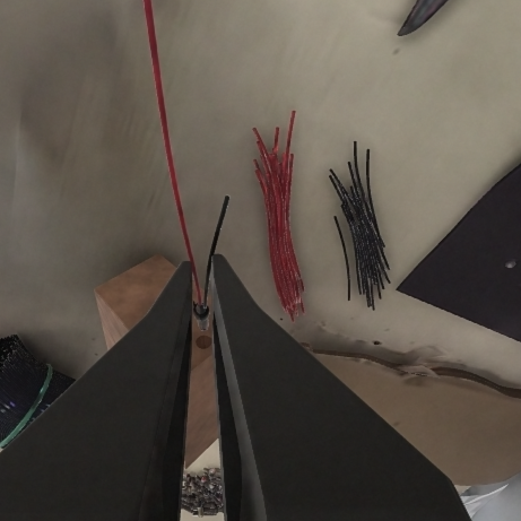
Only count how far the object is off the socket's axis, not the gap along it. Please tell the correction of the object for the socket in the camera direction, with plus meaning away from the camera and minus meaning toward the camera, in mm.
+9.0 mm
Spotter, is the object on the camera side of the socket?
Yes
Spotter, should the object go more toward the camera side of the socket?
No
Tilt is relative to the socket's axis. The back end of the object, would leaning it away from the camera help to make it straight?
Yes
